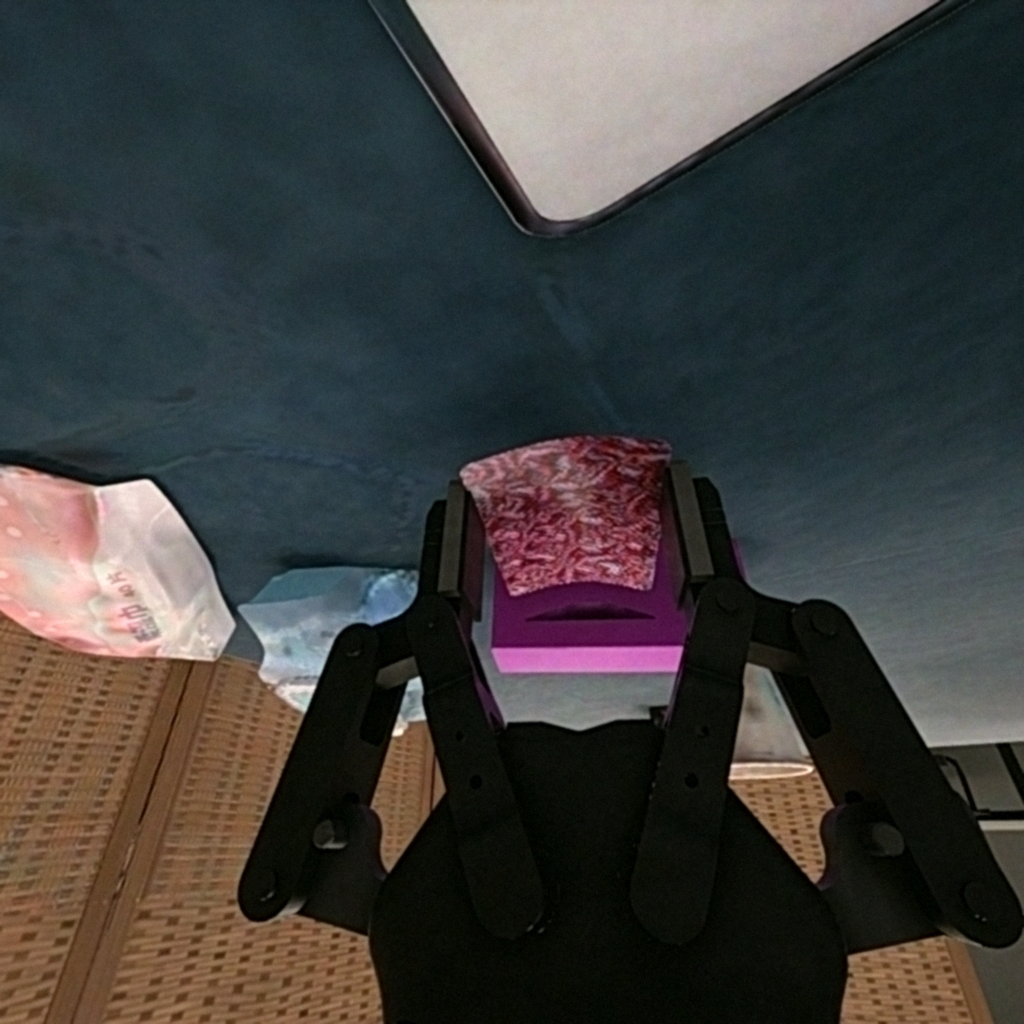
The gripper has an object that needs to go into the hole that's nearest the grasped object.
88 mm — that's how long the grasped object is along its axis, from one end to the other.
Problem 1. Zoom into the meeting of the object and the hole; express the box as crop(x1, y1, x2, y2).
crop(440, 440, 710, 710)
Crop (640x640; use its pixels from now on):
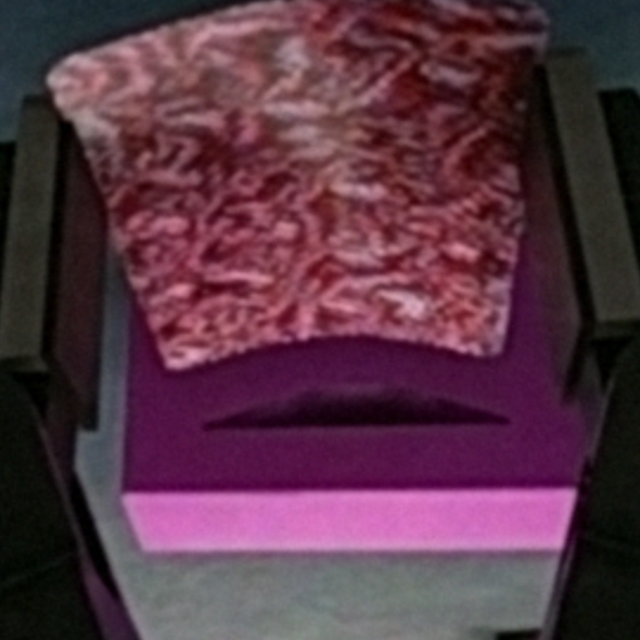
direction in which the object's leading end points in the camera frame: [0.16, 0.54, 0.82]
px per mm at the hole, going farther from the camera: 4.9
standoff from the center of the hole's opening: 31 mm
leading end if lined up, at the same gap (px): (356, 336)
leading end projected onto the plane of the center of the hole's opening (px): (330, 416)
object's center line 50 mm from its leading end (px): (311, 194)
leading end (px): (331, 349)
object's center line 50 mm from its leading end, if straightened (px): (334, 194)
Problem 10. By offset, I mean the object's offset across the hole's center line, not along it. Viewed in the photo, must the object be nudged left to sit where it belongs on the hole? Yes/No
No
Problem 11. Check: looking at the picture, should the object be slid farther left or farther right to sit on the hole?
Farther right
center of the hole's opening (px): (352, 405)
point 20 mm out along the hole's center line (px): (355, 362)
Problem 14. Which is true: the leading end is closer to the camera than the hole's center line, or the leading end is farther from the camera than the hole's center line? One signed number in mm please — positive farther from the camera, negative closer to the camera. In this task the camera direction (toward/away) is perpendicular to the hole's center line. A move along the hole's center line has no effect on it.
-3
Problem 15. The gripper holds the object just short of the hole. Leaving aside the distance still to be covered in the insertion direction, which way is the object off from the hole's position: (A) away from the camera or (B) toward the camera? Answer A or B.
B
